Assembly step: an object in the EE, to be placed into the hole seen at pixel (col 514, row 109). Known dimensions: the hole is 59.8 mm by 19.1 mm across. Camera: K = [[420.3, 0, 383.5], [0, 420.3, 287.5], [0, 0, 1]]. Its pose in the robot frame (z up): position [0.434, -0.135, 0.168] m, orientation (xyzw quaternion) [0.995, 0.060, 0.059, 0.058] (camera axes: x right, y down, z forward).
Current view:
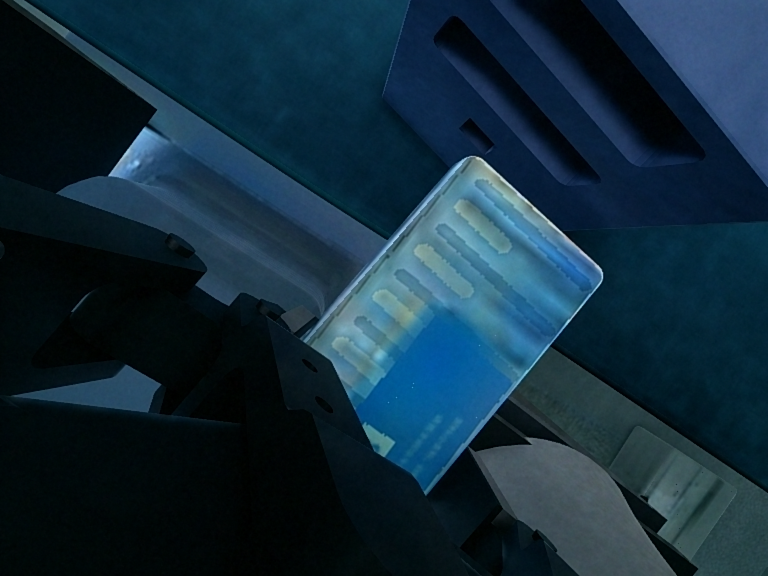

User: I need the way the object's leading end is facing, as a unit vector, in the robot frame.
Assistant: [0.56, 0.82, -0.06]
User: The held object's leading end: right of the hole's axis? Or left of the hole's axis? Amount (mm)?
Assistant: Right, 24.0 mm
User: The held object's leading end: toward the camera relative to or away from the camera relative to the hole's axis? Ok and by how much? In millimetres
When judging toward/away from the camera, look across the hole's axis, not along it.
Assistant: Away, 9.8 mm
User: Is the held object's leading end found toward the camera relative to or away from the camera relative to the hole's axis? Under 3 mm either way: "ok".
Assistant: Away
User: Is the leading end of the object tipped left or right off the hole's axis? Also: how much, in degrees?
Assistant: Left, 3 degrees
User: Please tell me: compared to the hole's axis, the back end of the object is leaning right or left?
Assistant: Right
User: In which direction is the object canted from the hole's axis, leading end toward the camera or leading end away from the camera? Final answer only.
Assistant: Away
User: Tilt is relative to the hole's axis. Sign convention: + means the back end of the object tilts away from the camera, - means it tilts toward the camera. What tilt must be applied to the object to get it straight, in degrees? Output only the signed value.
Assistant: +3
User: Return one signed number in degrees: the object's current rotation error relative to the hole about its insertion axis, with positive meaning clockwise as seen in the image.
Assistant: -6
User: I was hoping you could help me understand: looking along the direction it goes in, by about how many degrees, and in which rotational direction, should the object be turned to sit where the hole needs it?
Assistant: 6° clockwise
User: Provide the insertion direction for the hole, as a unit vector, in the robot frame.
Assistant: [0.60, 0.80, 0.00]
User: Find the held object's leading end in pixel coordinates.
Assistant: [531, 212]
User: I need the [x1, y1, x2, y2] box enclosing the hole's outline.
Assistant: [433, 19, 600, 185]
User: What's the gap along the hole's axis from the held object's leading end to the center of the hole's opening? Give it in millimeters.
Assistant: 14.1 mm
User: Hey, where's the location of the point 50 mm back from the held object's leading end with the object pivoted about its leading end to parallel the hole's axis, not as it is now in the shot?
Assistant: [415, 333]
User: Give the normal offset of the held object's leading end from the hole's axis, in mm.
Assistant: 25.9 mm
